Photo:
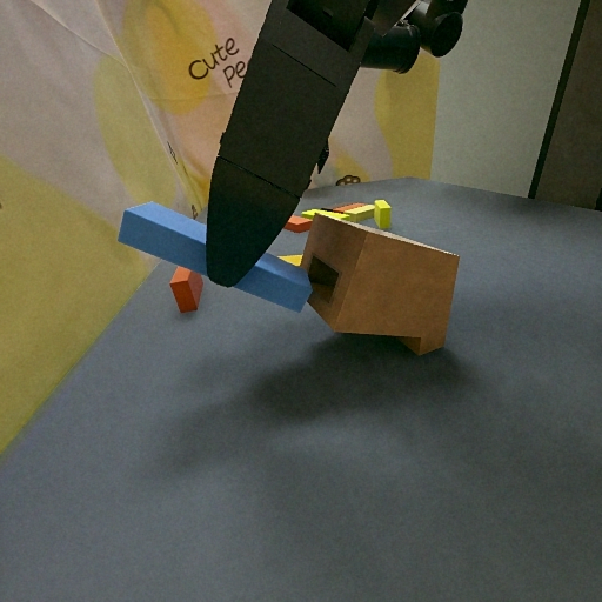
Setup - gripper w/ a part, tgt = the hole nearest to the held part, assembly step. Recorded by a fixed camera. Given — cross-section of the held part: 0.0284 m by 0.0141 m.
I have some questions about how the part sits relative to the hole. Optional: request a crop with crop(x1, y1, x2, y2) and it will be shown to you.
crop(40, 90, 380, 430)
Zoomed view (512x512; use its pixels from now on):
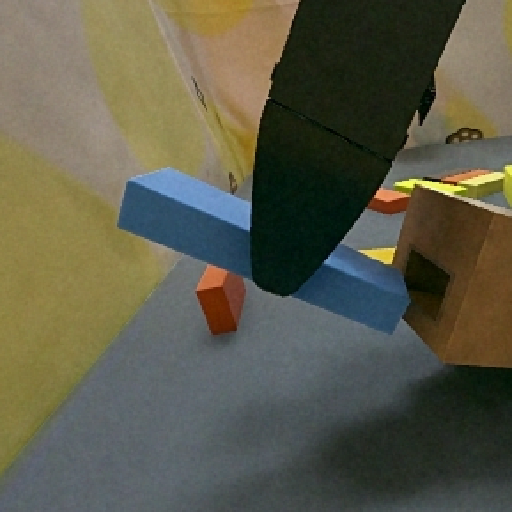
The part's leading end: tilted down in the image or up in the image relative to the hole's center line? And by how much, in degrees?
Down, 14.2 degrees
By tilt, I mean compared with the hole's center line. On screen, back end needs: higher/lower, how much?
Lower, 14.2°
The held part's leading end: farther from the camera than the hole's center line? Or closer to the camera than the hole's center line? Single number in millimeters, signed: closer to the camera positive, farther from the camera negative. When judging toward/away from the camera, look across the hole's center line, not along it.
-4.9
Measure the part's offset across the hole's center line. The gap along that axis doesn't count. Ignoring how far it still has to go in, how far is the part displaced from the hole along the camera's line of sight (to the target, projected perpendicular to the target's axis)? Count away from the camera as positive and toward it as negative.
+4.9 mm
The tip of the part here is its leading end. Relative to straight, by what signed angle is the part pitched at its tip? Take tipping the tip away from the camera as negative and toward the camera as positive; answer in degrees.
+10.5°
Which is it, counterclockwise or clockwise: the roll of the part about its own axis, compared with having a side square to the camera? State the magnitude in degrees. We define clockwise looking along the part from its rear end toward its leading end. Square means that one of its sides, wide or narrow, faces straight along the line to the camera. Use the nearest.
Clockwise, 19.0 degrees
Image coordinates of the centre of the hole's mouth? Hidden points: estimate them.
[422, 282]
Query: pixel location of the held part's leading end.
[396, 301]
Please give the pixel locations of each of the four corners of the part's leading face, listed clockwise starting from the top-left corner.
[401, 269], [412, 300], [391, 336], [384, 301]
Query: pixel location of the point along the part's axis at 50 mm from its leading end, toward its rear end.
[255, 241]
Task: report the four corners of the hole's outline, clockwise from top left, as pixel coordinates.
[411, 248], [450, 275], [435, 321], [400, 288]
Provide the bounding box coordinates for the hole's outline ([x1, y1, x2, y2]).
[400, 248, 450, 321]
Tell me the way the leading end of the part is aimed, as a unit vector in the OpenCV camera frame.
[0.89, 0.36, 0.27]
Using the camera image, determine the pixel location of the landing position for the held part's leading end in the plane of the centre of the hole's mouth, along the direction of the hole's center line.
[412, 303]
